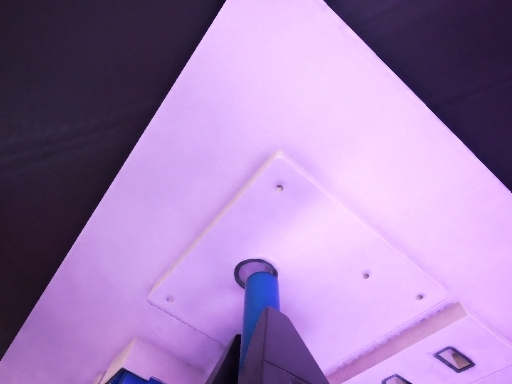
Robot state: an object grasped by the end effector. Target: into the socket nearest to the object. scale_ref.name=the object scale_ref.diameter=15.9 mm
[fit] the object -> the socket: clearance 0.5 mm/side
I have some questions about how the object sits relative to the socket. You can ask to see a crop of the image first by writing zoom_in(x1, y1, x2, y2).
zoom_in(200, 250, 300, 350)
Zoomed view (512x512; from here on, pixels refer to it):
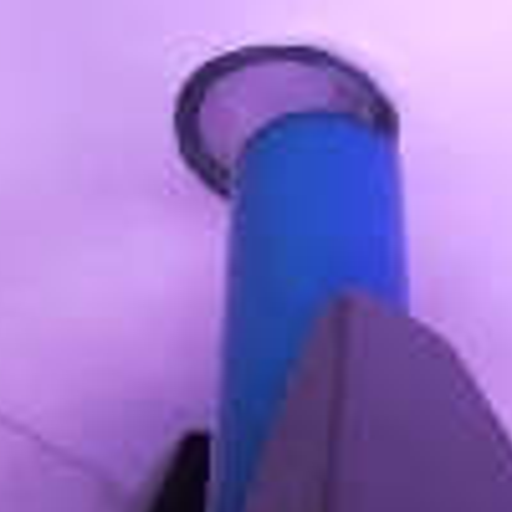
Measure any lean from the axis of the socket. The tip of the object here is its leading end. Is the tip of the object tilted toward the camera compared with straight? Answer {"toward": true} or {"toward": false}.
{"toward": false}
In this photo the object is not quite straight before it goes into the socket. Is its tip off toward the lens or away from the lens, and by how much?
Away from the lens, 4°
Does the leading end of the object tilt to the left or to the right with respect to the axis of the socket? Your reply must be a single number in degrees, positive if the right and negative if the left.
-4
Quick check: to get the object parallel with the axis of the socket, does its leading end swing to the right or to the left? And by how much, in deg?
Right, 4°
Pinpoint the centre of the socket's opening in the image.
[285, 131]
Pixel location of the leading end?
[317, 174]
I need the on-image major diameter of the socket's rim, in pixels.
178 px
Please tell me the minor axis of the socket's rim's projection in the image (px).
133 px
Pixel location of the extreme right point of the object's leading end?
[402, 181]
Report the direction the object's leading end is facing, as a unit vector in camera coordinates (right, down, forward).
[0.02, -0.40, 0.91]
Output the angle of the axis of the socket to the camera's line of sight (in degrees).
44°
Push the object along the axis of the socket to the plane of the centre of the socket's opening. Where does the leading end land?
[321, 133]
